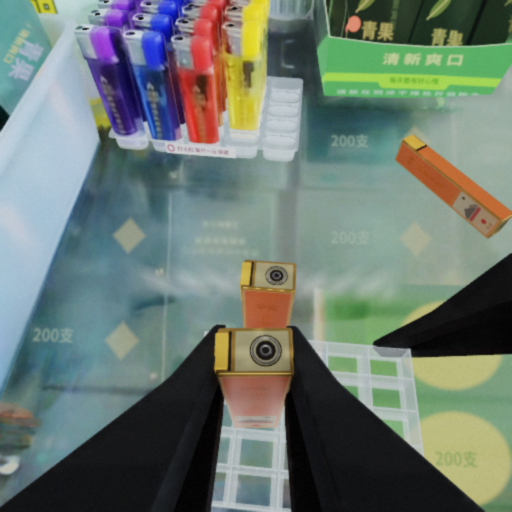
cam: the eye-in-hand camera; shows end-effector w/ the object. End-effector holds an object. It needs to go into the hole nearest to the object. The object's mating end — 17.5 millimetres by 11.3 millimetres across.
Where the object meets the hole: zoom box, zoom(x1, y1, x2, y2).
zoom(160, 340, 310, 490)
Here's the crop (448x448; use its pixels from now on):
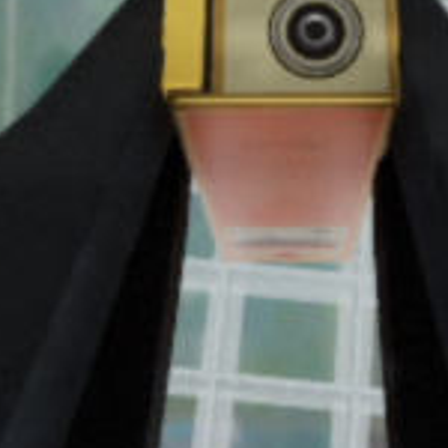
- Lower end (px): (286, 218)
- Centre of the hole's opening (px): (297, 219)
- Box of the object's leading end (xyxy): [220, 173, 353, 264]
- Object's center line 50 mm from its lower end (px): (285, 129)
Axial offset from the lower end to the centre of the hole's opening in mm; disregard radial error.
Hard to tell when looking along the axis: probably 0 to 15 mm. A look from the side would settle it.
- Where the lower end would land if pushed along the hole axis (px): (286, 237)
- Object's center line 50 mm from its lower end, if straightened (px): (289, 102)
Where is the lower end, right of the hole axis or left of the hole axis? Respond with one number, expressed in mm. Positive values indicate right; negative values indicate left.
-2
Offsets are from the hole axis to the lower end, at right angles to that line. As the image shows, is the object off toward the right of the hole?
No
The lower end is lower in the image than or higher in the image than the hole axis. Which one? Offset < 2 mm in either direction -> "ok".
Lower
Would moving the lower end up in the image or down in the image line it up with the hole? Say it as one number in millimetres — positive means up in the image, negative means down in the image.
+2
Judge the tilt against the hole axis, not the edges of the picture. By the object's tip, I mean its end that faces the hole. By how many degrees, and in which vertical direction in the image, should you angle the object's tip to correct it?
3° down
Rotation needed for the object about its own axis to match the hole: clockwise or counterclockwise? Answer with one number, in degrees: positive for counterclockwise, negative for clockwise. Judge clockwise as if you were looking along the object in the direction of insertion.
-6
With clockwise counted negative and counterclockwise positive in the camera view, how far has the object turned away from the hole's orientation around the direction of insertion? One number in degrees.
+6°
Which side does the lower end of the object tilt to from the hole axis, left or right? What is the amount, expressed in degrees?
0°
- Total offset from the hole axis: 3 mm
